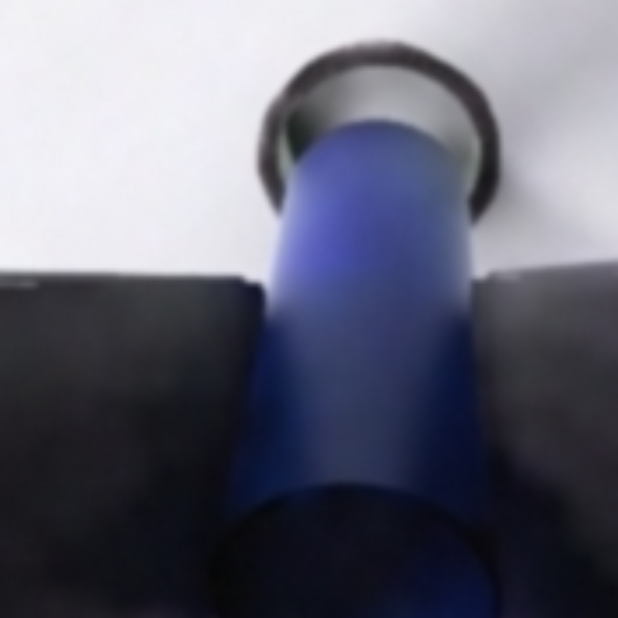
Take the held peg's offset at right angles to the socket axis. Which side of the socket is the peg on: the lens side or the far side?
the far side
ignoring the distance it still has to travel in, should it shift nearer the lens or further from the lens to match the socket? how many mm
nearer the lens, 2 mm
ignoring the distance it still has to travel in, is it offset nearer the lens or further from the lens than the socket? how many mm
further from the lens, 2 mm
